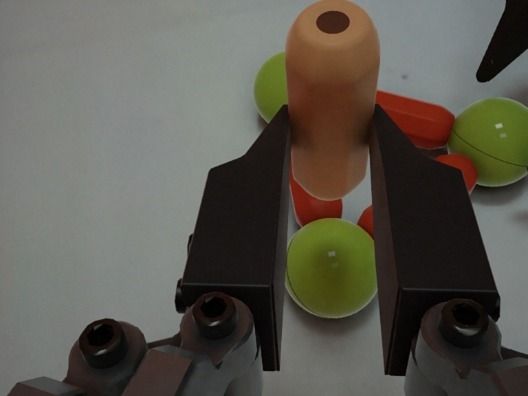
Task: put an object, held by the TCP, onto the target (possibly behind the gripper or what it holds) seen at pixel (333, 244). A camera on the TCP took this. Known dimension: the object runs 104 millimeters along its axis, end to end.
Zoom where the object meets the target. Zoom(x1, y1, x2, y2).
zoom(260, 160, 430, 330)
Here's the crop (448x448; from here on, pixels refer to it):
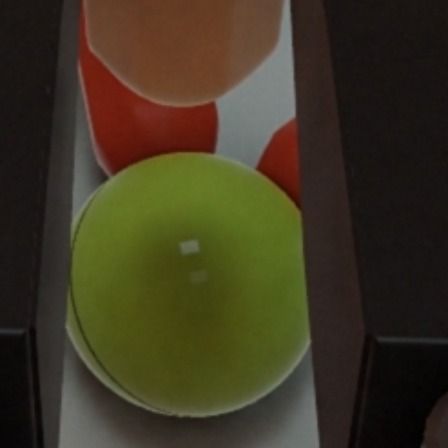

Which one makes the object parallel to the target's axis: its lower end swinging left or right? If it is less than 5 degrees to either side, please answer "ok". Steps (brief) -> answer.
Lower end at [177, 184]
30 mm back along its center line: [181, 31]
If it were straight, that would be at [185, 31]
The difference has a component of 4.5 px left
At about 10.65 px/mm, that's 4.5 / 10.65 = 0.4 mm
Its top leans asin(0.4 / 30) = 1° that way, so its lower end points right
Answer: ok

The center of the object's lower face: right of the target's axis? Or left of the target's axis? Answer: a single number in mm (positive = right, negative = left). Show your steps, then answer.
Lower end at [177, 184], target at [193, 223]
Gap along the axis ≈ 16.3 mm
Pushed straight on, it lands at [174, 248]
Its miss has a component of 17.9 px left
Scale that way ≈ 8.28 px/mm
Offset = 17.9 / 8.28 = 2.2 mm
Answer: -2.2

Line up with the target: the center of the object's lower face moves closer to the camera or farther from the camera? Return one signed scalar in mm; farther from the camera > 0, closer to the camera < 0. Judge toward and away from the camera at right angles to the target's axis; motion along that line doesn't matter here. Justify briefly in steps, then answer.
Lower end at [177, 184], target at [193, 223]
Gap along the axis ≈ 16.3 mm
Pushed straight on, it lands at [174, 248]
Its miss has a component of 27.1 px closer to the camera
Scale that way ≈ 7.36 px/mm
Offset = 27.1 / 7.36 = 3.7 mm
Answer: 3.7

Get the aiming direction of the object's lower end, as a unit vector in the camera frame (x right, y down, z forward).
[0.08, 0.53, 0.84]

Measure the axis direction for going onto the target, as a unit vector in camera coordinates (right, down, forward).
[0.07, 0.53, 0.85]

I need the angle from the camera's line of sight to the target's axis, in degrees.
27
